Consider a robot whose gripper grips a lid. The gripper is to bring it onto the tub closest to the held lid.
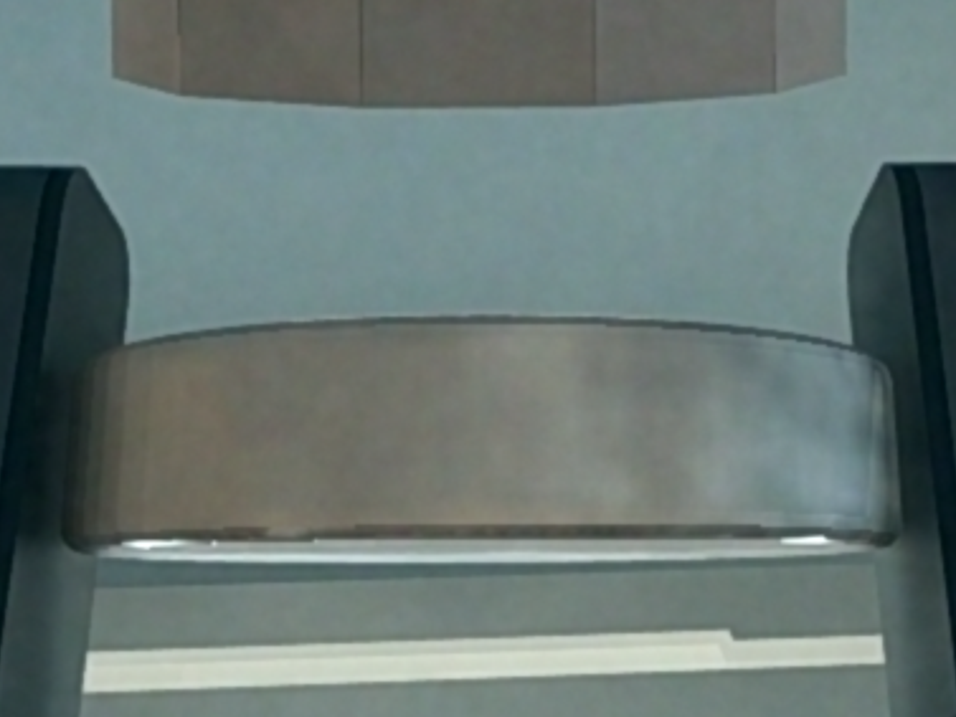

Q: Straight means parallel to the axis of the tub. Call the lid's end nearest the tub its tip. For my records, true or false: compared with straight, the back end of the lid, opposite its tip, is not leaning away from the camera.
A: True

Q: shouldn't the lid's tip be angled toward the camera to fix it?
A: yes

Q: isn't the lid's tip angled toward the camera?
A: no
